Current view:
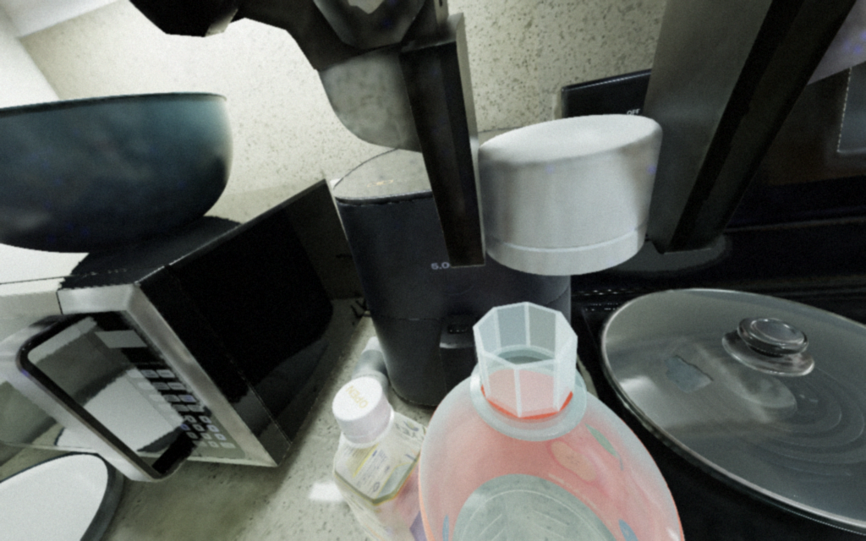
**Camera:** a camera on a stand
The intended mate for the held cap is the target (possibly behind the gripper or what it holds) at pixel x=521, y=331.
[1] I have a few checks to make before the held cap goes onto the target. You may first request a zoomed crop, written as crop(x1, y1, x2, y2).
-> crop(320, 50, 710, 440)
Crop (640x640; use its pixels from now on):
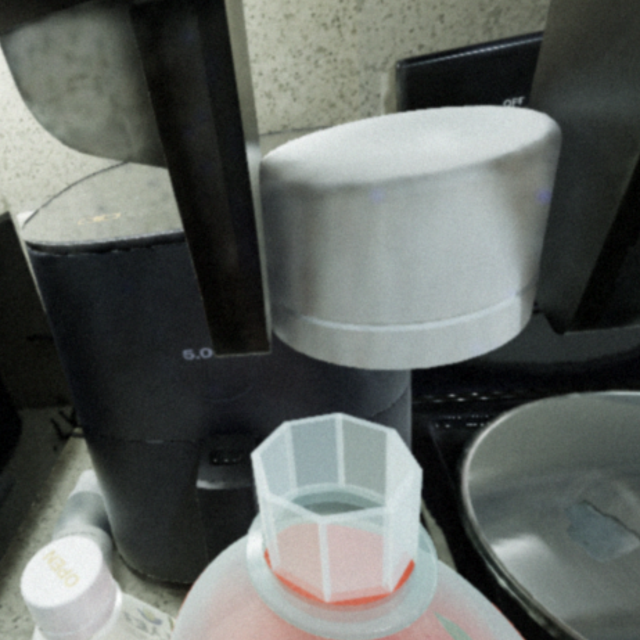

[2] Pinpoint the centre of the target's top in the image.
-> (331, 461)

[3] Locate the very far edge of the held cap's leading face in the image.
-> (382, 254)

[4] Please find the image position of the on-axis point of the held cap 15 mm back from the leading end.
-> (388, 187)

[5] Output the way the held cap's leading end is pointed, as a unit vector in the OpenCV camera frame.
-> [0.22, 0.82, 0.53]

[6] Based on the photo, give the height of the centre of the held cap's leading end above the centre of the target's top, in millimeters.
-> 25.9

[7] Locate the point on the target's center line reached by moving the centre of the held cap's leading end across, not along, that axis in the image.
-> (323, 312)

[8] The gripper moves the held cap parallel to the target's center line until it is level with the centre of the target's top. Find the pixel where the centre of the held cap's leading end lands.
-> (386, 455)

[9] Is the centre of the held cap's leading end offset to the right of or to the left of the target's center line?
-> Right

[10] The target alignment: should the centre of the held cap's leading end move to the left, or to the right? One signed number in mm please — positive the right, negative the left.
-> -8.2

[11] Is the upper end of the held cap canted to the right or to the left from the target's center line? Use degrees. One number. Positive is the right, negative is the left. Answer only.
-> -1

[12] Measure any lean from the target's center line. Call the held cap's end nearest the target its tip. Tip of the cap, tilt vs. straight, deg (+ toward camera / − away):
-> -4°

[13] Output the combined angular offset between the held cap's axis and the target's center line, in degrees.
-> 5
